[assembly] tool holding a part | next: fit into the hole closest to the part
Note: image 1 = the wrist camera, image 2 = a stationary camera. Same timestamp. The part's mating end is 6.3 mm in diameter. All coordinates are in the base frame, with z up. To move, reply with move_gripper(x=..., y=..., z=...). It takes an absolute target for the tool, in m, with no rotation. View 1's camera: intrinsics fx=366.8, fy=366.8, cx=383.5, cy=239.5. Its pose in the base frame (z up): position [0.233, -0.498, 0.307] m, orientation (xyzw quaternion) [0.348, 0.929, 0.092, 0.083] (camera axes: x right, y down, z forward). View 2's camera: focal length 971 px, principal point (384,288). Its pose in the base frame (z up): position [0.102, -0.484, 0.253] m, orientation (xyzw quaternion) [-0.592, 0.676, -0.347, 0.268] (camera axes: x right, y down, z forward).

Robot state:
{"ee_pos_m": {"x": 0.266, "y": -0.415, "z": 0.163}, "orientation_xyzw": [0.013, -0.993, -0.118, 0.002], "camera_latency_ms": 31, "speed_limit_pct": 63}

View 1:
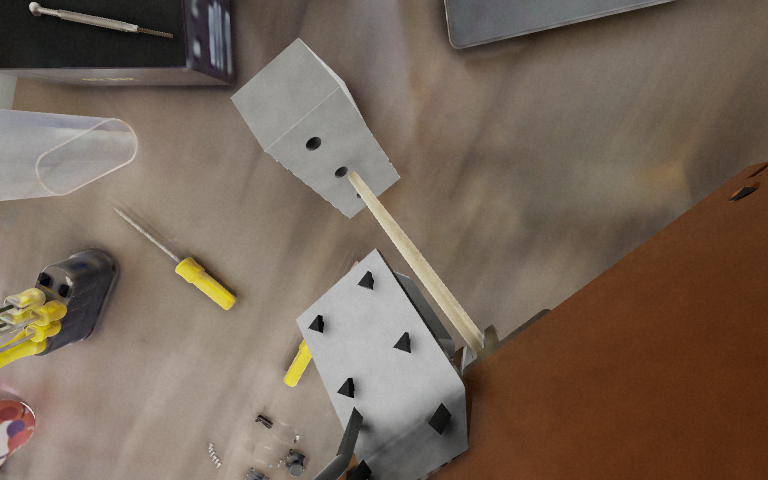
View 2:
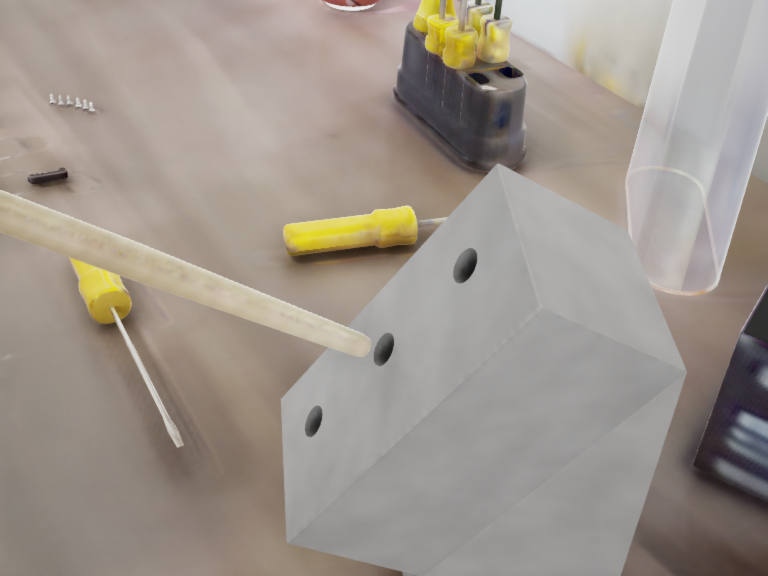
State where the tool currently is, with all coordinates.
{"x": 0.266, "y": -0.415, "z": 0.163}

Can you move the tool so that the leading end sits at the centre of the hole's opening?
move_gripper(x=0.270, y=-0.420, z=0.158)
